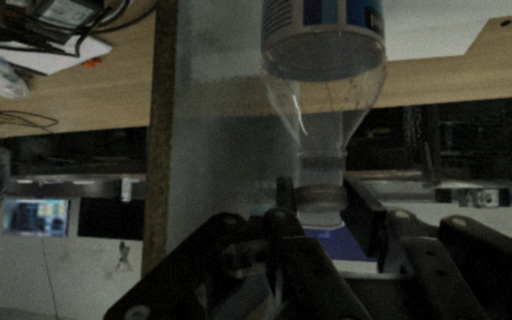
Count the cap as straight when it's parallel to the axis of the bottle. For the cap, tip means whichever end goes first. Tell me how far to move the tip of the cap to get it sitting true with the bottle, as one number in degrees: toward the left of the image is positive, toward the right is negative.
-3°

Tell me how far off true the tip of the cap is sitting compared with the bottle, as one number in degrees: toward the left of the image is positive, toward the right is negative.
3°

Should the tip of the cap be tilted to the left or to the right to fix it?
The tip should be tilted to the right.

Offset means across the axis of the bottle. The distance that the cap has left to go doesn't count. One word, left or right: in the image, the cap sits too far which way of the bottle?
left

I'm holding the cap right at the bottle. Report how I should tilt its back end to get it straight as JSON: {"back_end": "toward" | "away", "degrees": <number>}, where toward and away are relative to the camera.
{"back_end": "away", "degrees": 9}

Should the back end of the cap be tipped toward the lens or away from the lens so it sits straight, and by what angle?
Away from the lens, 9°
